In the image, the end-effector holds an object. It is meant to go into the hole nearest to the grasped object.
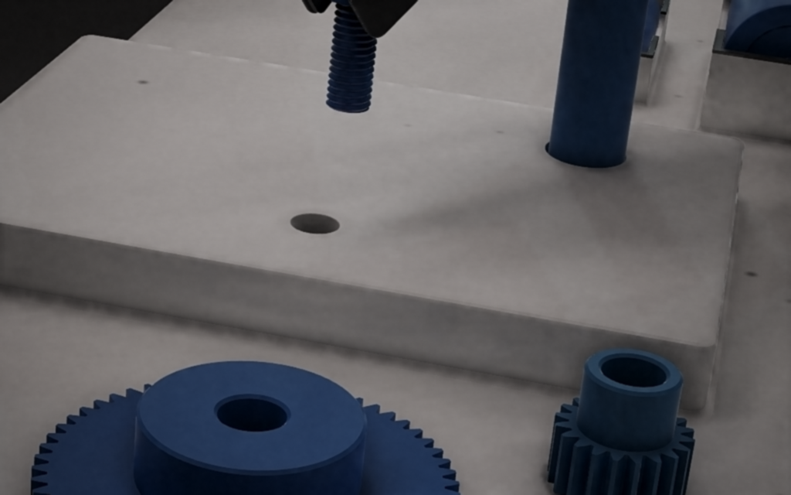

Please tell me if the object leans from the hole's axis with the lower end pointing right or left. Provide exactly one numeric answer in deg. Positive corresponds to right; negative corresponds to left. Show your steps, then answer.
Lower end at x=347, y=106
10 mm back along its center line: x=353, y=53
If it were straight, that would be at x=352, y=53
The difference has a component of 0.6 px right
At about 5.61 px/mm, that's 0.6 / 5.61 = 0.1 mm
Its top leans asin(0.1 / 10) = 1° that way, so its lower end points left
=> -1
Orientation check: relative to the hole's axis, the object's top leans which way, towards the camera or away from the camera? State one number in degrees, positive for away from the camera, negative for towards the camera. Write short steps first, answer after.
Lower end at x=347, y=106
10 mm back along its center line: x=353, y=53
If it were straight, that would be at x=352, y=53
The difference has a component of 0.0 px away from the camera
At about 1.81 px/mm, that's 0.0 / 1.81 = 0.0 mm
Its top leans asin(0.0 / 10) = 0° that way
=> 0
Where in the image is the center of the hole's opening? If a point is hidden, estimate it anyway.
x=315, y=223
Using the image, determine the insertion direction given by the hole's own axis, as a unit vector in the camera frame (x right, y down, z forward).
[-0.09, 0.91, 0.41]
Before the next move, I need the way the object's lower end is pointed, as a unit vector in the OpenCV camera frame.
[-0.10, 0.91, 0.41]
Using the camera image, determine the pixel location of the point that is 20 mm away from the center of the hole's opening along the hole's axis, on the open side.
x=323, y=121
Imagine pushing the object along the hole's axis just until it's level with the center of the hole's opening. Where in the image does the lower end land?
x=337, y=223
